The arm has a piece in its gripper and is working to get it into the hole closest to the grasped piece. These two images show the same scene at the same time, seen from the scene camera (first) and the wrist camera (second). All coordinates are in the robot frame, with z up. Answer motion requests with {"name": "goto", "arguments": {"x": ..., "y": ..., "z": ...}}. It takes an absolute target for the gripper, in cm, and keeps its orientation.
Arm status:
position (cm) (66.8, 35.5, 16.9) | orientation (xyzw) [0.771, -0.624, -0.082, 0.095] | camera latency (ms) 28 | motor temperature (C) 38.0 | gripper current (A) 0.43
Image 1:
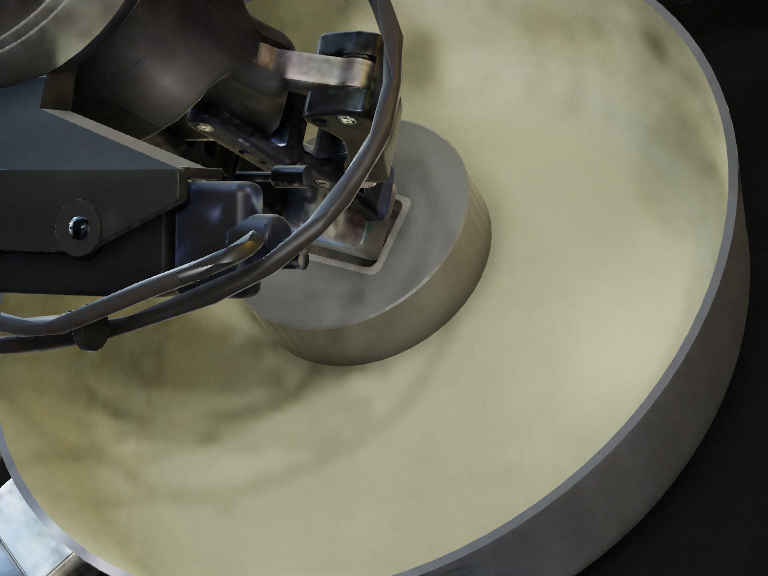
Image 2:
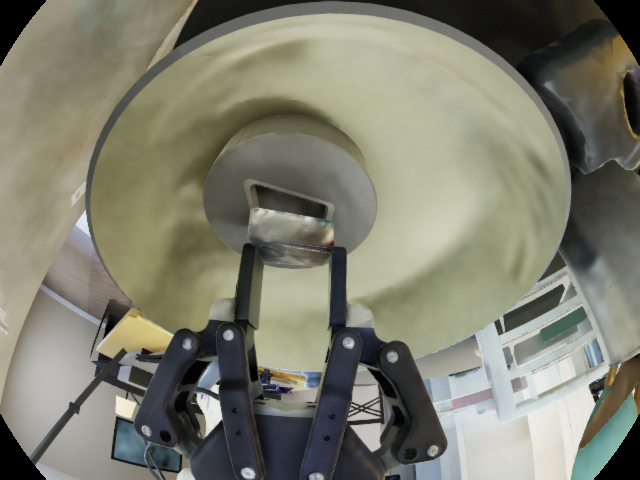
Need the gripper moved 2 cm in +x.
{"name": "goto", "arguments": {"x": 68.8, "y": 35.5, "z": 16.9}}
